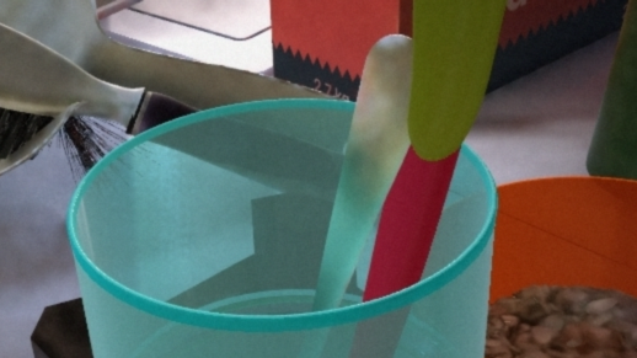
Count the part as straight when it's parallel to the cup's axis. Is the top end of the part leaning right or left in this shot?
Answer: Right.
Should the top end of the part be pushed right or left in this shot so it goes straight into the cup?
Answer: Left.
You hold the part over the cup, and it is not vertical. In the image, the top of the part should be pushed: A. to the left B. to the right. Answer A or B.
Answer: A
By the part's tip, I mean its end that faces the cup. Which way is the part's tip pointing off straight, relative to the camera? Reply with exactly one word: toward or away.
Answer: toward
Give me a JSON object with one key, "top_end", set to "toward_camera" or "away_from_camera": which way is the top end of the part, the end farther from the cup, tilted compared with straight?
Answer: {"top_end": "away_from_camera"}
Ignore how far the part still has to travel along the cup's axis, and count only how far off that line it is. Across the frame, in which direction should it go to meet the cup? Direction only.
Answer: left
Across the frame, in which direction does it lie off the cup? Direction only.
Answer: right
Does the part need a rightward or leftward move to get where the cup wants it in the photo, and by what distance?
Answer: Leftward, 28.8 mm
